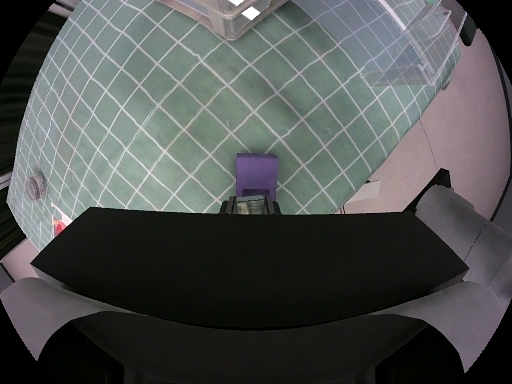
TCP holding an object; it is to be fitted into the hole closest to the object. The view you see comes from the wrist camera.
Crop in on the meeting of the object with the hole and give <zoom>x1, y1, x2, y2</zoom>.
<zoom>200, 160, 300, 260</zoom>
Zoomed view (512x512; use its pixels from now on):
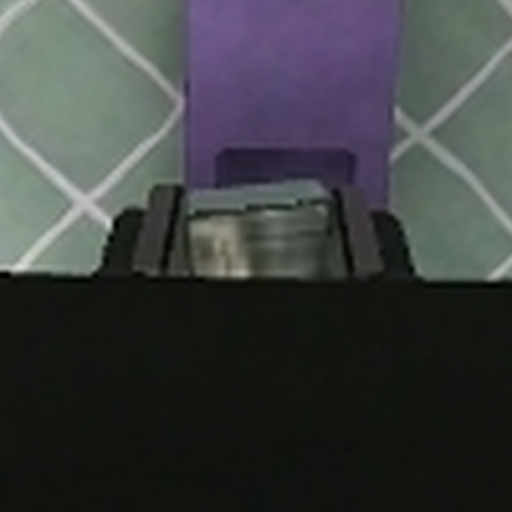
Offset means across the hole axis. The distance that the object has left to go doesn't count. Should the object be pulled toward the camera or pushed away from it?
pulled
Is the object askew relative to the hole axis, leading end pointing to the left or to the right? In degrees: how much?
left, 1°
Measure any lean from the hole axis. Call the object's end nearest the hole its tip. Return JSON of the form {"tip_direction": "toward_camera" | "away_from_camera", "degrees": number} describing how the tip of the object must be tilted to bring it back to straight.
{"tip_direction": "toward_camera", "degrees": 7}
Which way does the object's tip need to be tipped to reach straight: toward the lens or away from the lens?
Toward the lens, by 7°.
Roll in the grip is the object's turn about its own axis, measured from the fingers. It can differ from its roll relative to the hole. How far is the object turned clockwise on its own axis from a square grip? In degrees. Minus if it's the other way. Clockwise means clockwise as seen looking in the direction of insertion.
-6
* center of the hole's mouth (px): (284, 197)
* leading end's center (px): (258, 231)
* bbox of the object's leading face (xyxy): [184, 176, 330, 284]
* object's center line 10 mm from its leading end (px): (260, 245)
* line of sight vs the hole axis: 23°
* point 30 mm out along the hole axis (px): (294, 253)
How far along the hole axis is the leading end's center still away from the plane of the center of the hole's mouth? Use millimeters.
Hard to tell at this size: roughly 4 to 27 mm. A closer look would help.
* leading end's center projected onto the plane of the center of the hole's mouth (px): (256, 211)
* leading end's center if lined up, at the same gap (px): (287, 216)
